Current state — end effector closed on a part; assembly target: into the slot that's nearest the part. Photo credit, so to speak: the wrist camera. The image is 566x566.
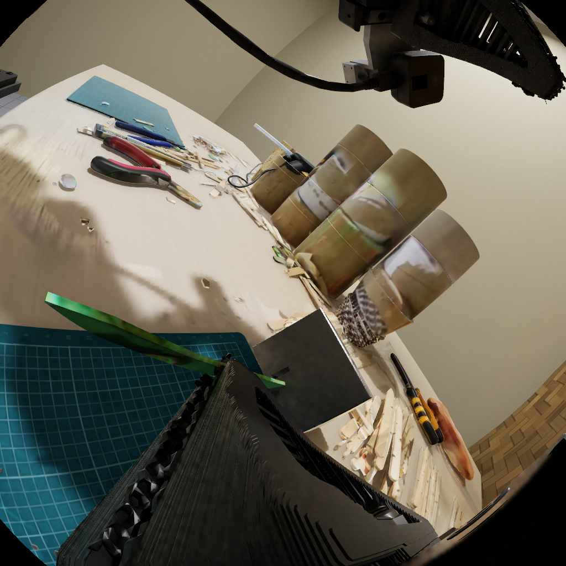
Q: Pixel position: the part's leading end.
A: [277, 385]
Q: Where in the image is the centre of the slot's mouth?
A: [280, 372]
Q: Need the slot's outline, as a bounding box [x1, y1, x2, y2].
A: [271, 366, 290, 379]
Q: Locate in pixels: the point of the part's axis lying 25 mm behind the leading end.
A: [255, 380]
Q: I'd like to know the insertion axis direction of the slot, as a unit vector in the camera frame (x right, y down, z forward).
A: [0.37, 0.43, 0.82]
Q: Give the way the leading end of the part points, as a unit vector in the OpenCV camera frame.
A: [0.35, 0.45, 0.82]
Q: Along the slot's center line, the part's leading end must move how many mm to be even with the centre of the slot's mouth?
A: 1.6 mm
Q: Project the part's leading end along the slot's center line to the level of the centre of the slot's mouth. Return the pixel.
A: [278, 385]
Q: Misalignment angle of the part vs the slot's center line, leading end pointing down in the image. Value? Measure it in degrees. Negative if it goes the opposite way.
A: 1.1
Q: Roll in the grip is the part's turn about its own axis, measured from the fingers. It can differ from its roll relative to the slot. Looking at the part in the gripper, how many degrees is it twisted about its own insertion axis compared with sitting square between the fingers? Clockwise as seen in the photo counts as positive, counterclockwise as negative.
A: 24.0°
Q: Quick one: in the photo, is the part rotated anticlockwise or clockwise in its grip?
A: It's rotated clockwise in its grip.
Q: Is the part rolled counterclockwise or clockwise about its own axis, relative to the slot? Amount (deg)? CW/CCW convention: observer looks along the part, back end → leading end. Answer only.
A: 15.0 degrees clockwise
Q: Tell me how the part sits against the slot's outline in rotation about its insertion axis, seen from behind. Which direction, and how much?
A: Clockwise, 15.0 degrees
